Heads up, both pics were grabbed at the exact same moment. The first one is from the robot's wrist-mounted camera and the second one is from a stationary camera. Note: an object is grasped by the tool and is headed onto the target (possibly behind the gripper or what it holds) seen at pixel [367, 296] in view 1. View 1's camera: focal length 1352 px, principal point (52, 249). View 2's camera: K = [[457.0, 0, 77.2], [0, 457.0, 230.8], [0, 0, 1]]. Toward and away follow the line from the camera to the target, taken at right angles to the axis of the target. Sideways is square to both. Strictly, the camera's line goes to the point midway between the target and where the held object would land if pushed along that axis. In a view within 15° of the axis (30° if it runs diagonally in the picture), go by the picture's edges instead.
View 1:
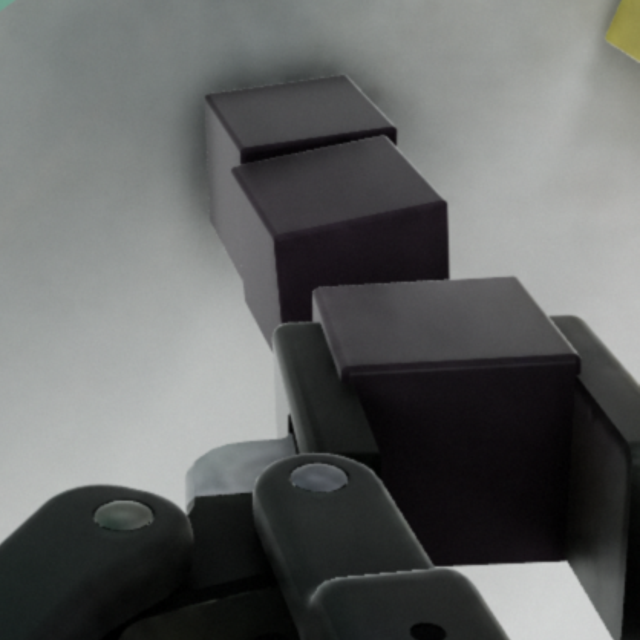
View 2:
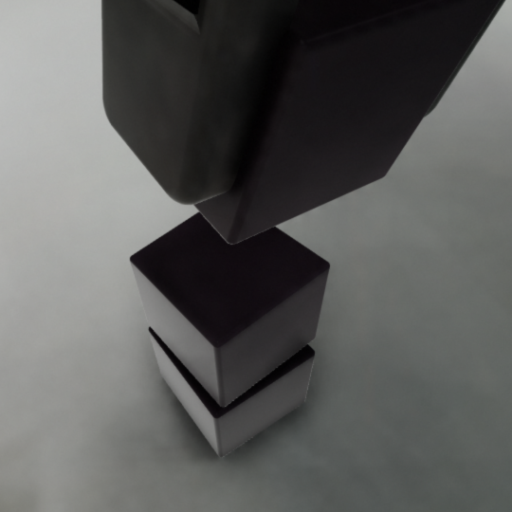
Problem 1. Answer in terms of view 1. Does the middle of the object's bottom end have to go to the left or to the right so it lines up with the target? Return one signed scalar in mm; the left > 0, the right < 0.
-0.7

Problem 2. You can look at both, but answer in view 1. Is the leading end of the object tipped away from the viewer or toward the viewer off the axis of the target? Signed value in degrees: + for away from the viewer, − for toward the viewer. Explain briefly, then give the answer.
Leading end at (413, 372)
20 mm back along its center line: (449, 445)
If it were straight, that would be at (478, 466)
The difference has a component of 29.5 px toward the viewer
At about 6.65 px/mm, that's 29.5 / 6.65 = 4.4 mm
Its back end leans asin(4.4 / 20) = 13° that way, so its leading end points away from the viewer
Final answer: 13

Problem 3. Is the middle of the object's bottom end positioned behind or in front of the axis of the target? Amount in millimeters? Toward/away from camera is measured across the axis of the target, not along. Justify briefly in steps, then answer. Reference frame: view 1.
View 1: leading end at (413, 372), target at (367, 296)
View 2: leading end at (246, 153), target at (222, 259)
Let g be the gap along the axis, d the offset away from view 1's camera, and s the offset to the right in view 1
s ≈ -0.7 mm
In view 1 it looks 11.3 mm out along the axis: 0.59 g + 0.81 d = 11.3
In view 2 it looks 4.1 mm across the axis (right is positive): -0.91 d - 0.42 s = 4.1
Solving: g = 24.9 mm, d = -4.2 mm
Final answer: 4.2 mm in front

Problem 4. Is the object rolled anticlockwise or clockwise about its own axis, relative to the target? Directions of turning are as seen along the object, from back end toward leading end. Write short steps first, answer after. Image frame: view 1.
Across its leading end, its midline runs from (312, 378) to (515, 367)
Matched to the target, that would run from (313, 386) to (515, 359)
So it's rolled about 5° clockwise
Final answer: Clockwise

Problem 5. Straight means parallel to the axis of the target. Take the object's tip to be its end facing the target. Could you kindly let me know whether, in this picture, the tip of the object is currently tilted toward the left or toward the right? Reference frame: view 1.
The tip is tilted toward the right.

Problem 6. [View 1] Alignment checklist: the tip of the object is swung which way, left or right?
right

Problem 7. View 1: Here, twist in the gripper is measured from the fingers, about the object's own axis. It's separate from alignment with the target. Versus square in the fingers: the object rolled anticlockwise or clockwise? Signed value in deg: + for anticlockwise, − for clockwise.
1

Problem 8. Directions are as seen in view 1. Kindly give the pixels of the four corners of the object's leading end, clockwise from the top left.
(311, 285), (518, 273), (512, 457), (314, 466)

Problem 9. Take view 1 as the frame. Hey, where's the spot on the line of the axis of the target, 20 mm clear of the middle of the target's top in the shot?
(418, 370)

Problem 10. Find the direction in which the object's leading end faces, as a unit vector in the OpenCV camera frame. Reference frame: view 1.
[0.05, -0.33, 0.94]

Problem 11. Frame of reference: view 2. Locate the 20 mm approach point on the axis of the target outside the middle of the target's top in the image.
(217, 177)

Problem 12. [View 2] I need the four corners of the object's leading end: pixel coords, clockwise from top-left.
(123, 130), (258, 84), (386, 179), (229, 249)

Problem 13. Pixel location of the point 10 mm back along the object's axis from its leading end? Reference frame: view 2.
(265, 91)

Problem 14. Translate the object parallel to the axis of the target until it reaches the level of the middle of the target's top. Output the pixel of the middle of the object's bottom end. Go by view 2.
(246, 262)

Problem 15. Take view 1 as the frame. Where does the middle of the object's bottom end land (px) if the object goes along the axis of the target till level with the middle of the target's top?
(349, 279)

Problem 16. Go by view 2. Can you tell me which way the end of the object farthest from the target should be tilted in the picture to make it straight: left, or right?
Left

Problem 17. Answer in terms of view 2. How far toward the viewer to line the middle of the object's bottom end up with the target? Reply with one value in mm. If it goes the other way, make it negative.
-0.9
